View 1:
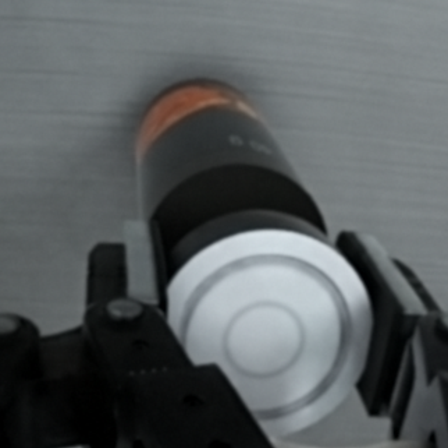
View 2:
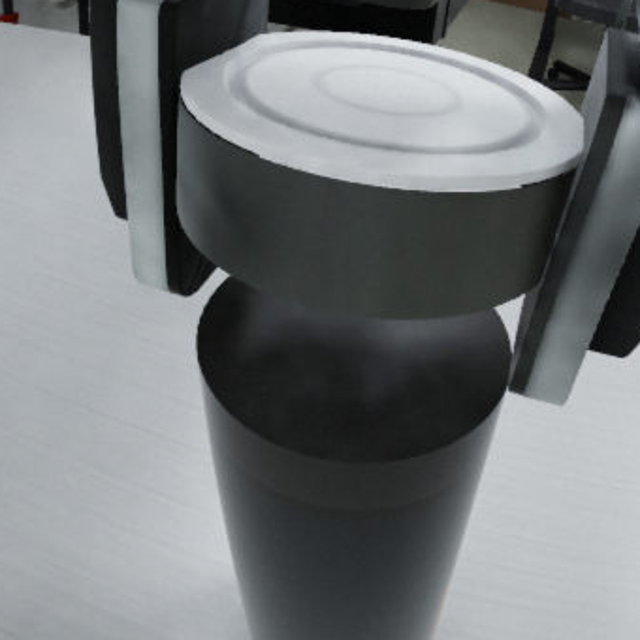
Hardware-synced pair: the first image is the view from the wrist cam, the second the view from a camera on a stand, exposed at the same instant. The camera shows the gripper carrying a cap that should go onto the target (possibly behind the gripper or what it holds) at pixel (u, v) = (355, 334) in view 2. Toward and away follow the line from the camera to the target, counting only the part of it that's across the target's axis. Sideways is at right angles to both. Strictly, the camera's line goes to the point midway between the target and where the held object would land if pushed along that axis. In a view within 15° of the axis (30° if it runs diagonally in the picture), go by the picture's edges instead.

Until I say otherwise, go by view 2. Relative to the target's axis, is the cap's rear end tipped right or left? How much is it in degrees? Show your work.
Leading end at (370, 202)
10 mm back along its center line: (384, 114)
If it were straight, that would be at (380, 117)
The difference has a component of 3.4 px right
At about 10.07 px/mm, that's 3.4 / 10.07 = 0.3 mm
Its rear end leans asin(0.3 / 10) = 2° that way, so its leading end points left
Answer: right, 2°
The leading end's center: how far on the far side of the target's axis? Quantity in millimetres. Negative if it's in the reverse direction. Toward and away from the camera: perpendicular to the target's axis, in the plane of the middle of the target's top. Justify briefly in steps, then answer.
View 2: leading end at (370, 202), target at (355, 334)
View 1: leading end at (253, 313), target at (236, 254)
Let g be the gap along the axis, d the offset away from view 2's camera, and s the offset to the right in view 2
s ≈ 0.3 mm
In view 2 it looks 13.8 mm out along the axis: 0.73 g + 0.68 d = 13.8
In view 1 it looks 11.5 mm out along the axis: 0.43 g - 0.89 d + 0.12 s = 11.5
Solving: g = 21.3 mm, d = -2.6 mm
Answer: -2.6
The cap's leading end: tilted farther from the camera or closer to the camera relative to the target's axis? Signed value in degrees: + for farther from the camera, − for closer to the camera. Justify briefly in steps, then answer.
If it were straight, the cap would be seen about 57° from end-on
It's seen about 63° from end-on
Its rear end leans 63 - 57 = 6° farther from the camera, so its leading end points closer to the camera
Answer: -6
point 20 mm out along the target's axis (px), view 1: (249, 298)
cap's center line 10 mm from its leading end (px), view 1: (261, 334)
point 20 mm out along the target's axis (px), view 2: (367, 200)
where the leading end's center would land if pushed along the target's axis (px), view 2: (356, 348)
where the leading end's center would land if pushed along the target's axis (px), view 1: (239, 265)
